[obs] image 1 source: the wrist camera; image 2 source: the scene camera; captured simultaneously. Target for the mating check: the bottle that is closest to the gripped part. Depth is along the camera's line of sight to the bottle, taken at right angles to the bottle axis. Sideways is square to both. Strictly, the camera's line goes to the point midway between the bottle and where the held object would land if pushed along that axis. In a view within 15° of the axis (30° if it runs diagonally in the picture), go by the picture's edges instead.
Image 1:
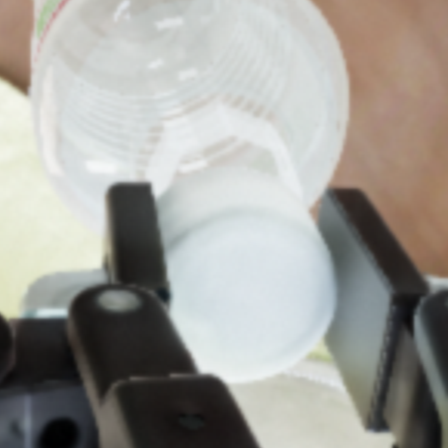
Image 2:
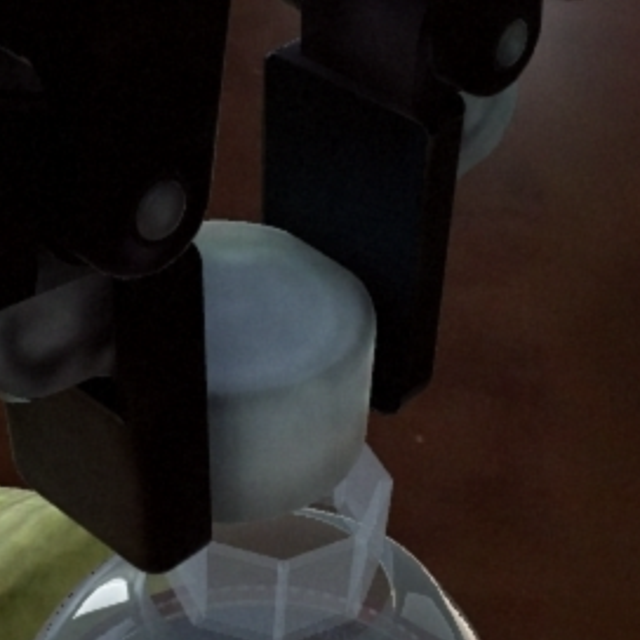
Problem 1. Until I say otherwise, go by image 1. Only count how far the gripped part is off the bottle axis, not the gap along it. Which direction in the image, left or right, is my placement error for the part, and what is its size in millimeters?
Left, 4.1 mm
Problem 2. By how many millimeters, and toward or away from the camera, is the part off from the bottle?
7.3 mm away from the camera.
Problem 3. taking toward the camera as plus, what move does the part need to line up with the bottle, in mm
+7.3 mm
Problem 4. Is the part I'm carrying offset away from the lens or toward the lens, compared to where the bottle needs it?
It's offset away from the lens.
